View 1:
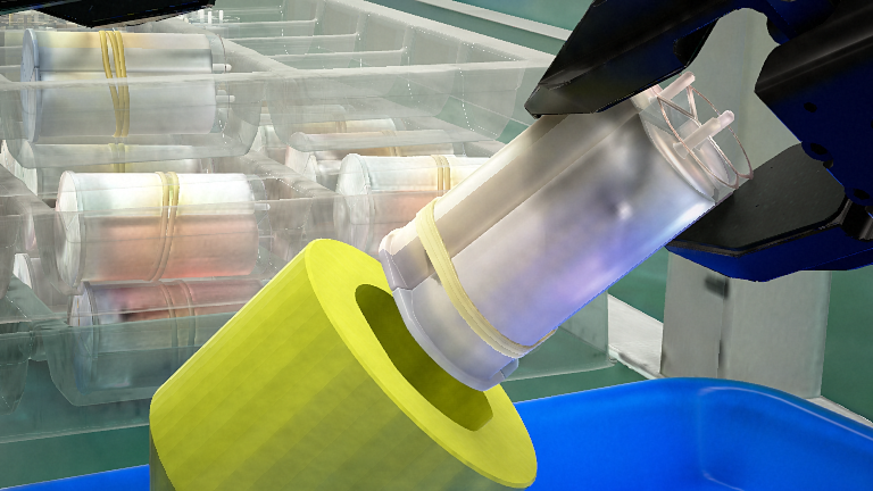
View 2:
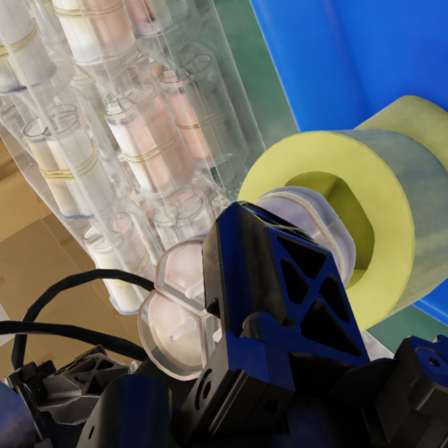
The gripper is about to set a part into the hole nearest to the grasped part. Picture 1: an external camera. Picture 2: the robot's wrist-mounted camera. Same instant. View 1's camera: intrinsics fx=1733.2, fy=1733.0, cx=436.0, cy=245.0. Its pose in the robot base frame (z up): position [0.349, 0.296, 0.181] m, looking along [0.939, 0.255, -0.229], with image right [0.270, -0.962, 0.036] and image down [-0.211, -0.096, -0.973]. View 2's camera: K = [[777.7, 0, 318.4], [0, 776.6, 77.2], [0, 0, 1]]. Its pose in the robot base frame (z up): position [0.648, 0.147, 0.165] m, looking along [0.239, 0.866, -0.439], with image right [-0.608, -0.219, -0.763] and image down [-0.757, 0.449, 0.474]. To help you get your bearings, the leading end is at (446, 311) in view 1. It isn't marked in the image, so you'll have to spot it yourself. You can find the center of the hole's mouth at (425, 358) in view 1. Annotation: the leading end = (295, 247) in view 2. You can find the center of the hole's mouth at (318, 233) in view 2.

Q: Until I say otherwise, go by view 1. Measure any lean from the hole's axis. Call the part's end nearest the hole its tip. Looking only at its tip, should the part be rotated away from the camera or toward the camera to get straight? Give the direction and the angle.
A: Toward the camera, 10°

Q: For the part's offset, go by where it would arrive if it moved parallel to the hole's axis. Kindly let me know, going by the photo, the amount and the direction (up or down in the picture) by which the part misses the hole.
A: Up, 3.9 mm

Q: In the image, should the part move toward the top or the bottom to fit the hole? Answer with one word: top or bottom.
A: bottom

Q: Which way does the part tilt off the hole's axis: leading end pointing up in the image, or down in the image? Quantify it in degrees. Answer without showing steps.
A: up, 4°

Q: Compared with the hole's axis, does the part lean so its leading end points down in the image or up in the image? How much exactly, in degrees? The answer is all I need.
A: up, 4°
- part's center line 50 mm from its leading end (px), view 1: (638, 162)
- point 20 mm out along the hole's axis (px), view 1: (497, 292)
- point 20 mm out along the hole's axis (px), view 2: (285, 242)
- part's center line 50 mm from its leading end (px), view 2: (226, 298)
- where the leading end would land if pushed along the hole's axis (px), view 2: (311, 243)
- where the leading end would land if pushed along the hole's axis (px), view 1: (411, 344)

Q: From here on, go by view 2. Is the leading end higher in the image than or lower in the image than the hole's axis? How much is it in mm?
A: lower, 2.4 mm

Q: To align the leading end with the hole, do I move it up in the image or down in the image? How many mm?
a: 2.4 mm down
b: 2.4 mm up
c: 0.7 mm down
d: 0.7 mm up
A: b
